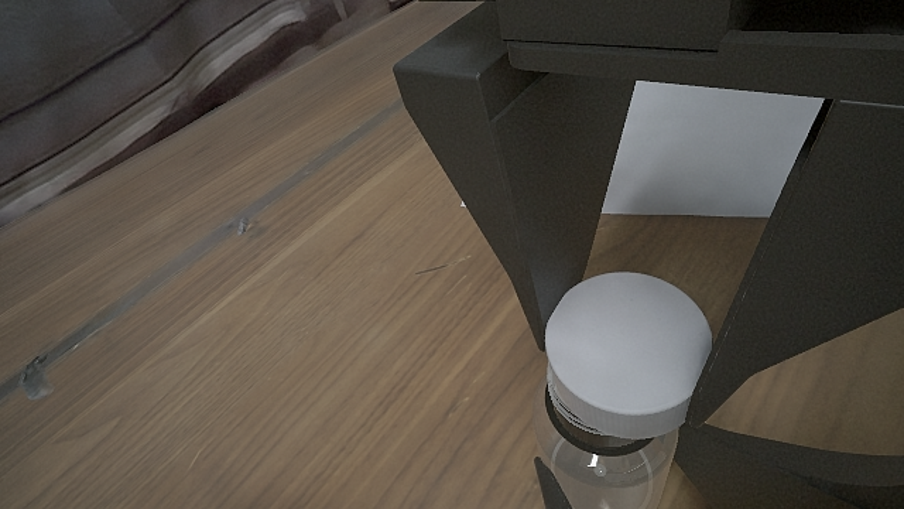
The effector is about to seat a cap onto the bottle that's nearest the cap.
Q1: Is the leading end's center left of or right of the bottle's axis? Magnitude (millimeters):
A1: Right, 6.2 mm

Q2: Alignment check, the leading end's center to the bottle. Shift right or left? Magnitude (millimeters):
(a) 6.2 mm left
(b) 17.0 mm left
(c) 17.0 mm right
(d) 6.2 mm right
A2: a

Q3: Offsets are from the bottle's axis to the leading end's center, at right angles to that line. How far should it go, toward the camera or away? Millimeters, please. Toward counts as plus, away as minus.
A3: -7.3 mm

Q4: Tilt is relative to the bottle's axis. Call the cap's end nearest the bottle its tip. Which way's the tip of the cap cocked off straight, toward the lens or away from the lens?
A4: Away

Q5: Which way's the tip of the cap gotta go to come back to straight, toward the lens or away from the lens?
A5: Toward

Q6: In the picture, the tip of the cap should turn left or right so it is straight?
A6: left
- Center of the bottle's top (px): x=603, y=370
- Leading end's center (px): x=626, y=370
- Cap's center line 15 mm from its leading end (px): x=626, y=344
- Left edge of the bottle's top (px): x=547, y=362
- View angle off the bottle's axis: 31 degrees
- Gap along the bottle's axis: 13.5 mm
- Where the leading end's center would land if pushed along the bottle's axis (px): x=624, y=396
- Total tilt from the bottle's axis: 9 degrees
